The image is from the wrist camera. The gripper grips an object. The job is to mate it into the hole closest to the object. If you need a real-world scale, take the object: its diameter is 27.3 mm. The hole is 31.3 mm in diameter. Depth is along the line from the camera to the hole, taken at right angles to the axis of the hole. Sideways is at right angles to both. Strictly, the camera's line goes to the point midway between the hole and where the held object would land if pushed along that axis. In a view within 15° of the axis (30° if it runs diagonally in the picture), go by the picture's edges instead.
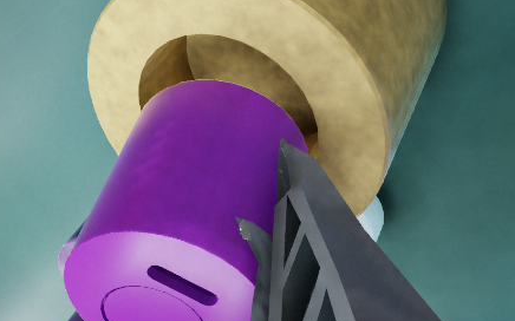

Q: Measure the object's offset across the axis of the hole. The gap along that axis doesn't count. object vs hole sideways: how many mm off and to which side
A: 2 mm, right

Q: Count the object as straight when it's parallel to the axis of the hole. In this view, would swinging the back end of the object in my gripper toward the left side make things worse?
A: No

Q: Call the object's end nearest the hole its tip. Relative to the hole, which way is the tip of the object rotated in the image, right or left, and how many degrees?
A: Left, 11 degrees
